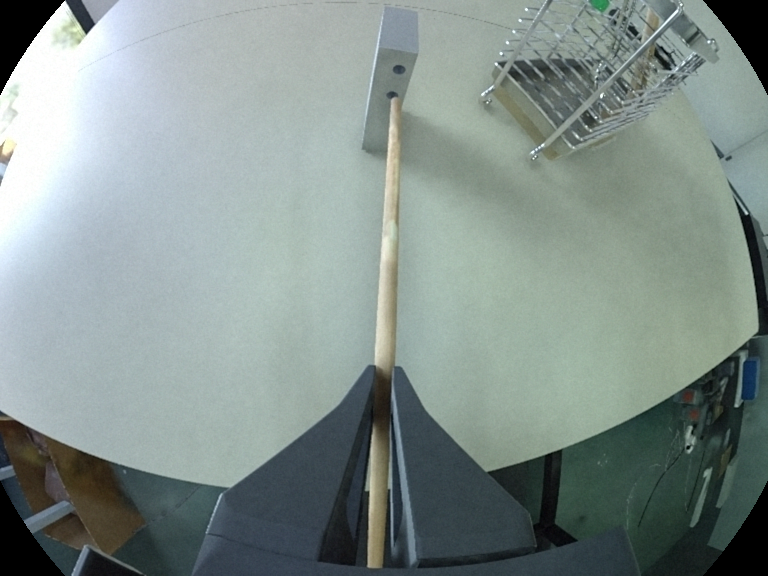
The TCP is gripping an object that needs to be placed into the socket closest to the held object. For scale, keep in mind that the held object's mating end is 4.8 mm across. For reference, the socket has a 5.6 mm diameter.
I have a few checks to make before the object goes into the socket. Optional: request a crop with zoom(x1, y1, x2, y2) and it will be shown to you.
zoom(350, 70, 450, 170)
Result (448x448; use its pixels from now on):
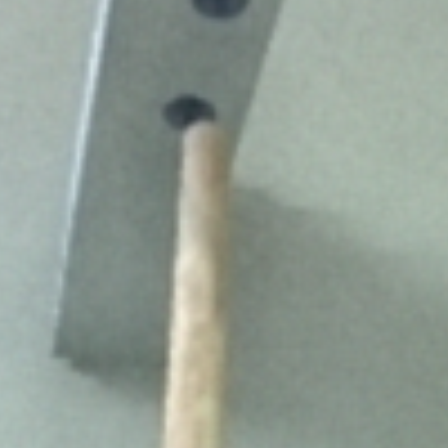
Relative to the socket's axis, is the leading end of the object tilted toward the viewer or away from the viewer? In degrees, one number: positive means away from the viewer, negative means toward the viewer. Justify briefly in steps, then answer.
If it were straight, the object would be seen about 43° from end-on
It's seen about 51° from end-on
Its tail end leans 51 - 43 = 8° away from the viewer, so its leading end points toward the viewer
Final answer: -8
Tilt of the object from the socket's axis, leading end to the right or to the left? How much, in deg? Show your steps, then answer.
Leading end at (206, 134)
20 mm back along its center line: (200, 291)
If it were straight, that would be at (198, 275)
The difference has a component of 3.8 px to the right
At about 10.74 px/mm, that's 3.8 / 10.74 = 0.4 mm
Its tail end leans asin(0.4 / 20) = 1° that way, so its leading end points to the left
Final answer: 1° left
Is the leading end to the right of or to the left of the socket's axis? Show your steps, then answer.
Leading end at (206, 134), socket at (189, 114)
Gap along the axis ≈ 5.3 mm
Pushed straight in, it lands at (208, 101)
Its miss has a component of 18.0 px to the right
Scale that way ≈ 9.72 px/mm
Offset = 18.0 / 9.72 = 1.9 mm
Final answer: right
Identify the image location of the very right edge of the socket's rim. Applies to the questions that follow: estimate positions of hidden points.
(217, 116)
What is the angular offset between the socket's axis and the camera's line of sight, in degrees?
42
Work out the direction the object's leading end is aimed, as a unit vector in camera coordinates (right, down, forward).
[0.04, -1.00, 0.05]
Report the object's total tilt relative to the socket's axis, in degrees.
8
